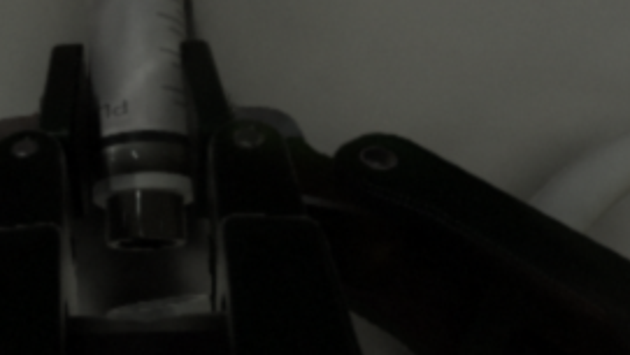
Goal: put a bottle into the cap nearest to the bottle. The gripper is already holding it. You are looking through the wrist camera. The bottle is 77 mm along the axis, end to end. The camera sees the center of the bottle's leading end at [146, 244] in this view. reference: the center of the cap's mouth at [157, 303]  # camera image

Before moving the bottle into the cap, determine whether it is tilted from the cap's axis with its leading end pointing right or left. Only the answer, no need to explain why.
Left

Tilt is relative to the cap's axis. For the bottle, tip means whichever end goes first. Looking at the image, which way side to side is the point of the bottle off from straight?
Left

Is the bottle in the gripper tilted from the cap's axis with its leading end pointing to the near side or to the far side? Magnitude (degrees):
Near side, 7.4°

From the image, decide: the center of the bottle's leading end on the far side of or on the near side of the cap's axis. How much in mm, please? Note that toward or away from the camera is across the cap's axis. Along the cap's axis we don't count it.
Can't tell exactly from this view: probably between 14 mm to the near side and 8 mm to the far side. A closer look or another angle would help.

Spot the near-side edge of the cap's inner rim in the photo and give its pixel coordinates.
[158, 308]

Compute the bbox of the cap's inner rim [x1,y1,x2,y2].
[116, 296, 199, 311]

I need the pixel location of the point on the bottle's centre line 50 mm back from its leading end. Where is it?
[136, 32]

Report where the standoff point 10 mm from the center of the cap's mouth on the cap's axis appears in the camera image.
[149, 254]

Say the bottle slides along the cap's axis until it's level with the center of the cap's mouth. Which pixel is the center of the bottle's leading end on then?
[157, 308]

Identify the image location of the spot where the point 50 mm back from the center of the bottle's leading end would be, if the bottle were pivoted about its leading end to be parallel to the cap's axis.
[109, 23]
